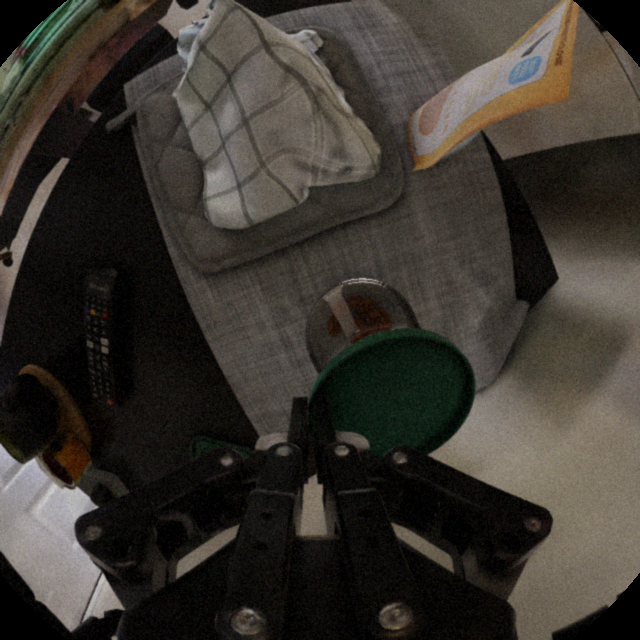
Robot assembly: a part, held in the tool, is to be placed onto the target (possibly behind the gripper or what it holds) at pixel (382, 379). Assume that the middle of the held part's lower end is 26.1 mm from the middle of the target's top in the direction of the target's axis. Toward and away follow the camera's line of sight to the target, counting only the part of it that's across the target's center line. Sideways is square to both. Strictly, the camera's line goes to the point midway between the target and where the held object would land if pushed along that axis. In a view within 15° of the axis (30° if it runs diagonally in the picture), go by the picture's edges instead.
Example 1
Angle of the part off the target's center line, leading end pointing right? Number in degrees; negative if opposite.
2
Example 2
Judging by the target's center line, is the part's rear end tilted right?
no
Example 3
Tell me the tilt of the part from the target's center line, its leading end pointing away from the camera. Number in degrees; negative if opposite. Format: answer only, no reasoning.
-4
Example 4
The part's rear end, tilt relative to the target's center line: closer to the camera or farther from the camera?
farther
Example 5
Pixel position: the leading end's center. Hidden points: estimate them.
x=393, y=404
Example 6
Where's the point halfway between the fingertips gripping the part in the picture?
x=311, y=414
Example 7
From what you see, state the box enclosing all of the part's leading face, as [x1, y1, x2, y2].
[308, 327, 469, 457]
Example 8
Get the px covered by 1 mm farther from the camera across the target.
1.4
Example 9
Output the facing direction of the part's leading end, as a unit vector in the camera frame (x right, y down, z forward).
[-0.03, -0.39, 0.92]
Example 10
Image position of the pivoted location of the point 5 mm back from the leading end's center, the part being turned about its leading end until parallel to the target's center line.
x=396, y=410
